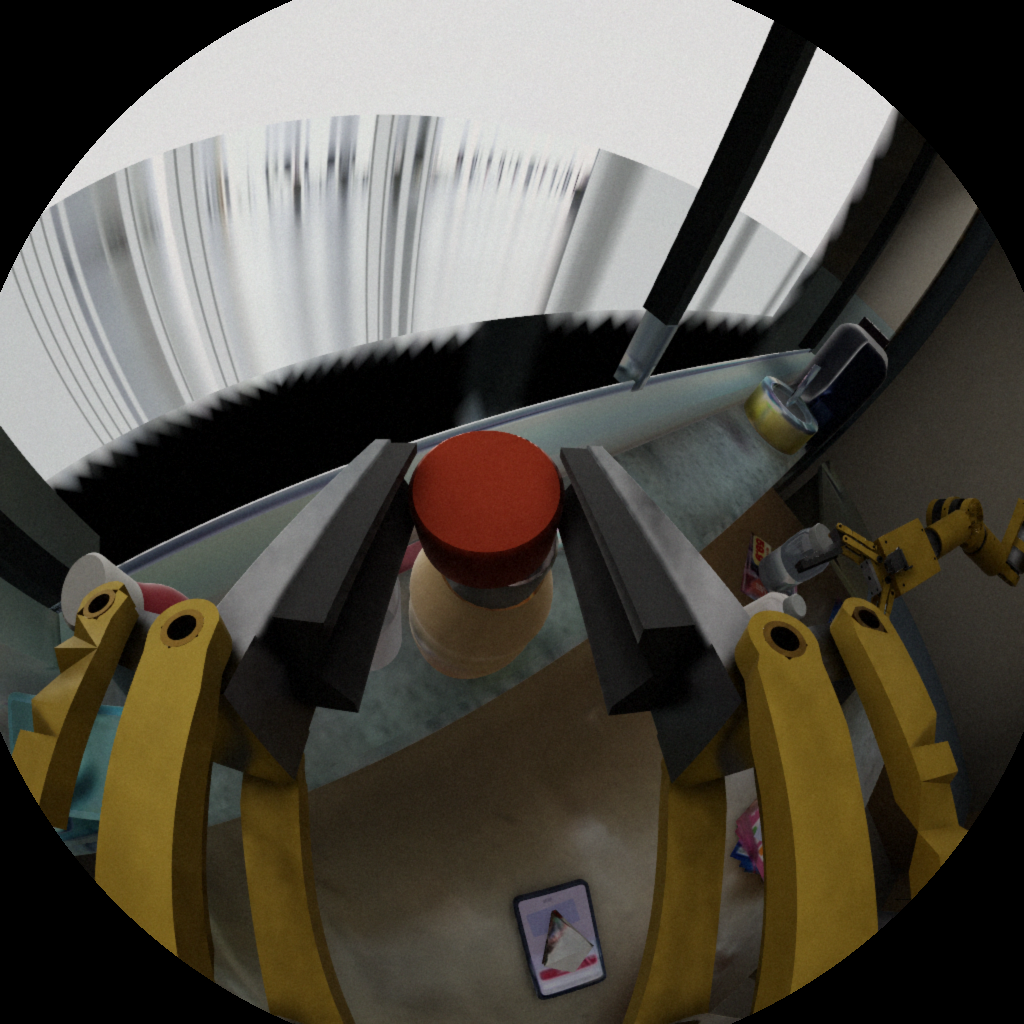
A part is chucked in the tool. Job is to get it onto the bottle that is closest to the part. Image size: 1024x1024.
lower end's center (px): [486, 524]
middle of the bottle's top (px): [502, 534]
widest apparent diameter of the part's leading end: 135 px
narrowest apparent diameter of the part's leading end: 118 px
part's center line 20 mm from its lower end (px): [486, 484]
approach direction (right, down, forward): [-0.22, 0.52, 0.82]
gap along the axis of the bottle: 5.0 mm
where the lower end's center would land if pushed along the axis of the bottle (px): [484, 532]

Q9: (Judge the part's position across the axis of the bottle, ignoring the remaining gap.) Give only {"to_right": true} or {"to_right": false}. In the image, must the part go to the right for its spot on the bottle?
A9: {"to_right": true}

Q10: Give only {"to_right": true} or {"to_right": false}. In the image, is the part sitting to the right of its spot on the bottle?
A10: {"to_right": false}

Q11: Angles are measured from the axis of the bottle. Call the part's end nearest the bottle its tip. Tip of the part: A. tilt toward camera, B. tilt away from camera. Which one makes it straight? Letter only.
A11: A

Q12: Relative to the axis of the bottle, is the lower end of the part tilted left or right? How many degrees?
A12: right, 9°
